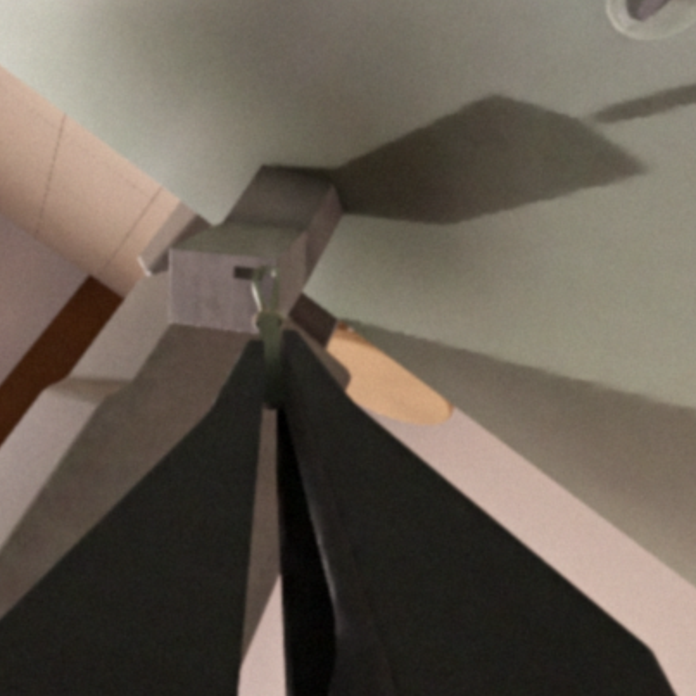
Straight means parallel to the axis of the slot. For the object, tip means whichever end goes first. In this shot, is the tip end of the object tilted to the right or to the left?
It's tilted to the left.
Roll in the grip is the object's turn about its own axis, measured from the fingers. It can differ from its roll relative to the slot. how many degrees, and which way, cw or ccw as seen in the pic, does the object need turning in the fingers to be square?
8° cw
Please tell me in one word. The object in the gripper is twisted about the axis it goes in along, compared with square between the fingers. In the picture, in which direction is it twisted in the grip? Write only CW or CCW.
CCW
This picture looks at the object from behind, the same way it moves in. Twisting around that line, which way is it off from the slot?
Counterclockwise.
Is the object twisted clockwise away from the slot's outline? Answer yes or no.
No
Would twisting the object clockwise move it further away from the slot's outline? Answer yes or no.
No
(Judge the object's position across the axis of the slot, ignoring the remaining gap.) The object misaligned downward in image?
No
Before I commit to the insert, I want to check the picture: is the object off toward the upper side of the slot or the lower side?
It's off toward the upper side in the picture.
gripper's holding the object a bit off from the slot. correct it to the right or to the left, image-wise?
to the left
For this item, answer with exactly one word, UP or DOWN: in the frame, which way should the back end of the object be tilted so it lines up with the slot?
UP
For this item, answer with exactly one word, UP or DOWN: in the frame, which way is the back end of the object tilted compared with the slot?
DOWN
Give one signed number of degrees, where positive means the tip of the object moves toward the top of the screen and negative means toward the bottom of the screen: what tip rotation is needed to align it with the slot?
-2
